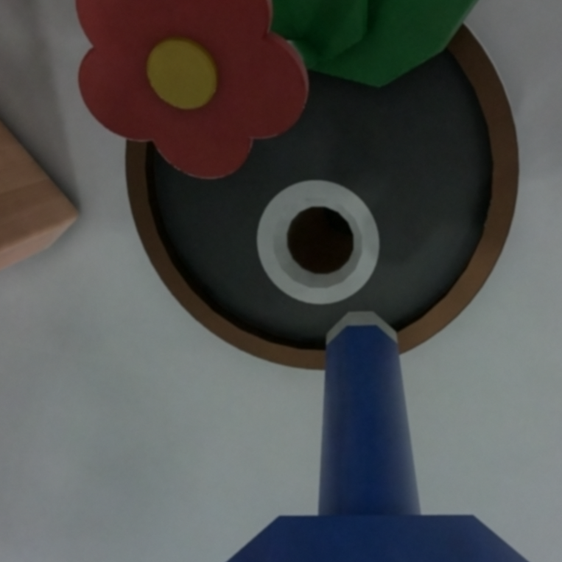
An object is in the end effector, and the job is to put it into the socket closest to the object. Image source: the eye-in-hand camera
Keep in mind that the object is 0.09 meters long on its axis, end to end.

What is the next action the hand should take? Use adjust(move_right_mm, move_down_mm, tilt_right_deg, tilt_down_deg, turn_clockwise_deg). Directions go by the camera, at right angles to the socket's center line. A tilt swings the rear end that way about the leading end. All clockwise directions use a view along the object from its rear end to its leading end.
adjust(-12.3, -7.8, -10, -4, 0)
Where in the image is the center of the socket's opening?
[317, 243]
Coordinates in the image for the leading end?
[361, 337]
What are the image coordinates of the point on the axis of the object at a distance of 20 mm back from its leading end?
[363, 401]
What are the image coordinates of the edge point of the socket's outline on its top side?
[317, 200]
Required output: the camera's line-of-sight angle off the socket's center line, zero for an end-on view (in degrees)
17
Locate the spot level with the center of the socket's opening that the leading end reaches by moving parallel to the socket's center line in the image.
[384, 291]
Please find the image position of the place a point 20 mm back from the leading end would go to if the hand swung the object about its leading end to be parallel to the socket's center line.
[335, 388]
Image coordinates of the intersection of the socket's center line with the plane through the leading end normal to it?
[281, 281]
